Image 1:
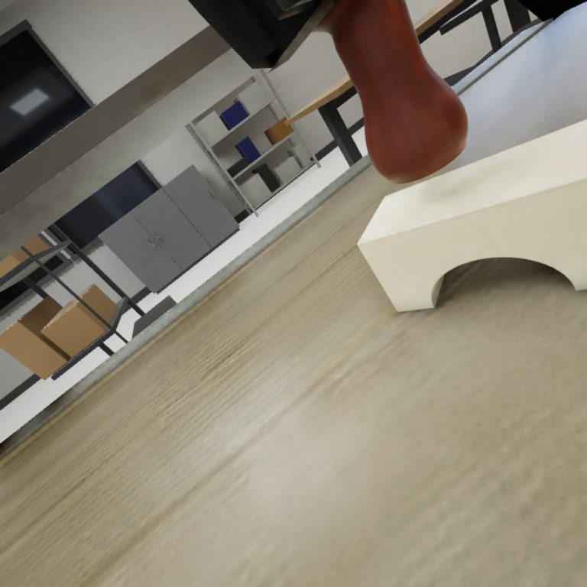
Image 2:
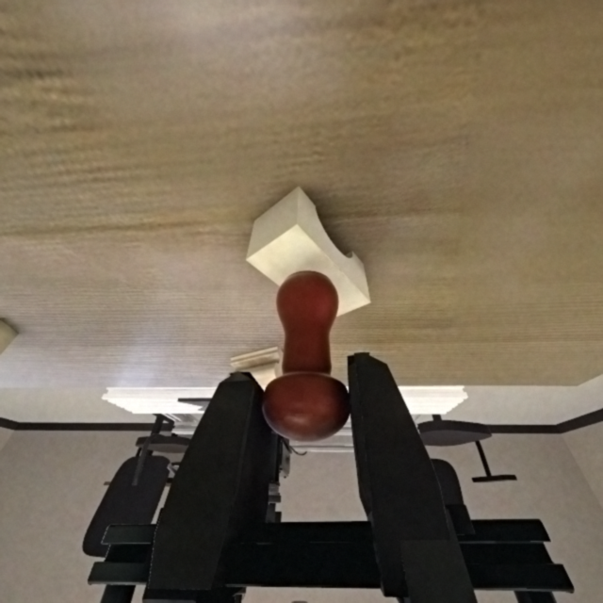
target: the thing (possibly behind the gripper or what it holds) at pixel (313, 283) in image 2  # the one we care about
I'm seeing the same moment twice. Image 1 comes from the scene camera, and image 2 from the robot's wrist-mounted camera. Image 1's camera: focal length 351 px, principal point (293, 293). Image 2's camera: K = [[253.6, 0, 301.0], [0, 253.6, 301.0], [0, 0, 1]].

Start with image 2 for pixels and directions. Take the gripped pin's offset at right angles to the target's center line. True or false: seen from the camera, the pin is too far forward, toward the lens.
True
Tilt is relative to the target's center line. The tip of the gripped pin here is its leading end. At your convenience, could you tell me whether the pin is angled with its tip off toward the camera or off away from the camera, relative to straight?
Toward
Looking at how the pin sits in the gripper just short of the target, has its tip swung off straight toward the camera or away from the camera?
Its tip has swung 3.3° toward the camera.
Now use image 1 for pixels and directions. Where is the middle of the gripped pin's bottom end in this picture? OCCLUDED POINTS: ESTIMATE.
(425, 161)
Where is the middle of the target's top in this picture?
(467, 184)
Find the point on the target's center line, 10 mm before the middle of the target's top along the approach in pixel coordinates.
(453, 151)
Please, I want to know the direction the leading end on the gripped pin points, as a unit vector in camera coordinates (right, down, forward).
[0.54, 0.71, 0.45]
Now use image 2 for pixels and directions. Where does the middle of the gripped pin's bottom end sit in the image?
(307, 287)
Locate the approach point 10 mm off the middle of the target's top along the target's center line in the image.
(314, 299)
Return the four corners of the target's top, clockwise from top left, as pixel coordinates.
(245, 260), (296, 224), (371, 303), (325, 322)
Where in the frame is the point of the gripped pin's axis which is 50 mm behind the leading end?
(306, 411)
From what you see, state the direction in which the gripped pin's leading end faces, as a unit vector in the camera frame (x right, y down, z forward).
[0.02, -0.82, 0.58]
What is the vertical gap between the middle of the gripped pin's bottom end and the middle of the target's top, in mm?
9.6 mm
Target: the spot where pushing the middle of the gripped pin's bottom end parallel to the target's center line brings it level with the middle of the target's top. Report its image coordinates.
(307, 271)
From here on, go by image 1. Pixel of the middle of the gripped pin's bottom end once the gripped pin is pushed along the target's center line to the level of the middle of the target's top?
(439, 191)
